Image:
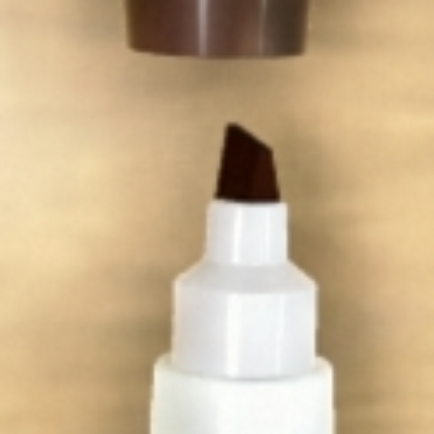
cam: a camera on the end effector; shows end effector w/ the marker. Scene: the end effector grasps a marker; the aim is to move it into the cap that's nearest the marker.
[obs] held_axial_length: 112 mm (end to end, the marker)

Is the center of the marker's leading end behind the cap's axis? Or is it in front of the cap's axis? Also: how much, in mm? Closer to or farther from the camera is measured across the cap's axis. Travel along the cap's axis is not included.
Unclear from this view: probably between 15 mm in front and 1 mm behind. A closer look or another angle would help.
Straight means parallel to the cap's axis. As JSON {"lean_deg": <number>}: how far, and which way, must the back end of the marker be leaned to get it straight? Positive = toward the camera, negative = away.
{"lean_deg": -5.9}
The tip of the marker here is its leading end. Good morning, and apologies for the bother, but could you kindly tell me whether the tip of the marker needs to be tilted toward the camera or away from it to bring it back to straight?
Toward
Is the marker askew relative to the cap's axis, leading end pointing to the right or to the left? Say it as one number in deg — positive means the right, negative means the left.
+0.3
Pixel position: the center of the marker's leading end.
(245,123)
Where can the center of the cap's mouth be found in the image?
(217,51)
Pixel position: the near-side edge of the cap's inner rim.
(216,58)
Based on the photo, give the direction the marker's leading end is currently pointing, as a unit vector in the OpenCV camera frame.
[0.03, -0.97, -0.25]
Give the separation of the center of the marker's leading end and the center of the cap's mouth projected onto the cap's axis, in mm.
6
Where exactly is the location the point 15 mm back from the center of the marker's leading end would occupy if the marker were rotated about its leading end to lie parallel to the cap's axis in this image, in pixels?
(242,295)
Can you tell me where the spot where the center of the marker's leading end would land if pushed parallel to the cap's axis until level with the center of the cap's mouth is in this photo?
(246,54)
